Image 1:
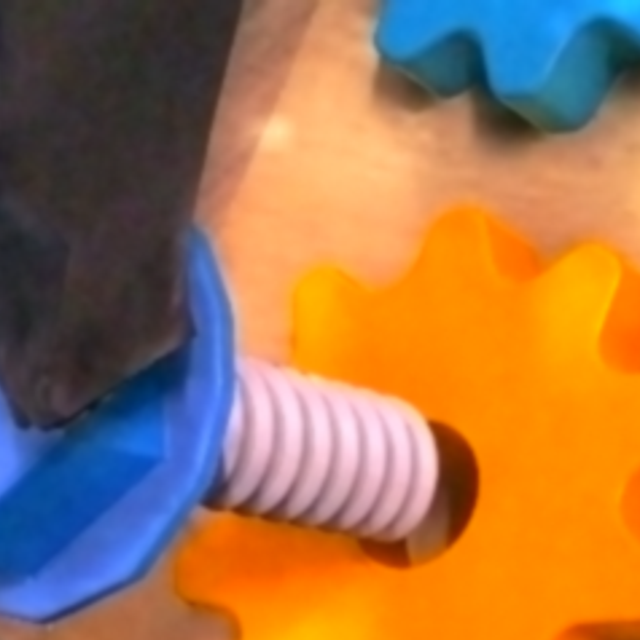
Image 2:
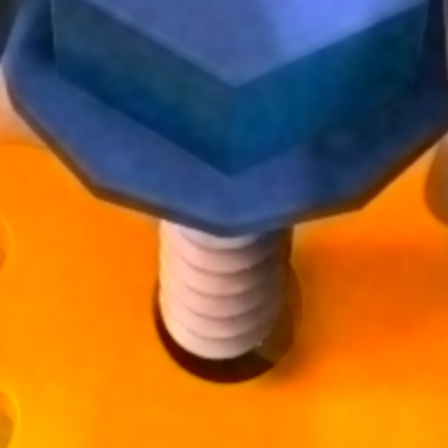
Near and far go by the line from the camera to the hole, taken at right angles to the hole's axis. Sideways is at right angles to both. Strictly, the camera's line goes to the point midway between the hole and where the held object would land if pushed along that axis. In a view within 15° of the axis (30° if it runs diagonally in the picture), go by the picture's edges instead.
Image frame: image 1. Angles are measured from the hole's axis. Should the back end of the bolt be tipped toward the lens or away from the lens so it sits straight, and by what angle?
Away from the lens, 6°
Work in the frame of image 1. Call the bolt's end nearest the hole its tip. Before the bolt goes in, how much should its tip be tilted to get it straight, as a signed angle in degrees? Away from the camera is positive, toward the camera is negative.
-6°
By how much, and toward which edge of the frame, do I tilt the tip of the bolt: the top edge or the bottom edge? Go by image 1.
7° toward the bottom edge
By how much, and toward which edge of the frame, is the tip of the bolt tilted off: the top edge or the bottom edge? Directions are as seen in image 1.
7° toward the top edge
